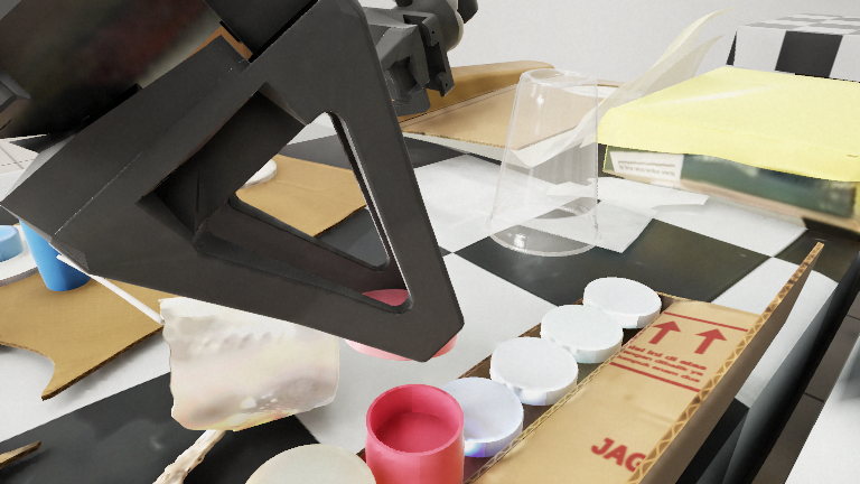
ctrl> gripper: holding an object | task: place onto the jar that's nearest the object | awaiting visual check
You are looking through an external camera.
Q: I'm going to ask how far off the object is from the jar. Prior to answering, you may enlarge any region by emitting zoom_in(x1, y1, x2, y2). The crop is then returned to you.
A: zoom_in(280, 234, 530, 484)
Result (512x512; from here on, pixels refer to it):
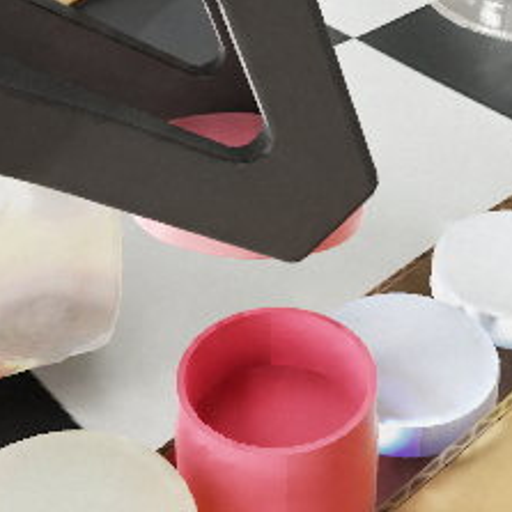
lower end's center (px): (247, 211)
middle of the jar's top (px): (277, 375)
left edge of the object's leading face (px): (131, 205)
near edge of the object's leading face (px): (248, 260)
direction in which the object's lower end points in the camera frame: [-0.07, 0.98, 0.21]
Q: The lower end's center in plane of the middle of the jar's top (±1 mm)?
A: no
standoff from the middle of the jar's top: 13.1 mm
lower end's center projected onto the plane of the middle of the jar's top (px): (248, 288)
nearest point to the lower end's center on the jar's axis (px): (277, 292)
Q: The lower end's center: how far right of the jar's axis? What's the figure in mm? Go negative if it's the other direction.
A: -3.6
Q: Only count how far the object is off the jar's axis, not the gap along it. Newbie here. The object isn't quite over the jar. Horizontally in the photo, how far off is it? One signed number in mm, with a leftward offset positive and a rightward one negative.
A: +3.6 mm
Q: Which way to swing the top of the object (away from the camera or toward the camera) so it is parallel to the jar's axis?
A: toward
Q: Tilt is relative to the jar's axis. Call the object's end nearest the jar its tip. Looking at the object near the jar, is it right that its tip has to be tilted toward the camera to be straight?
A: No
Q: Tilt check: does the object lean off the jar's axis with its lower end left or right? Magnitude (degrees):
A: left, 4 degrees
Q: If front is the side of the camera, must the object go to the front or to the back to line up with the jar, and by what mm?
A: To the front, 16.1 mm.
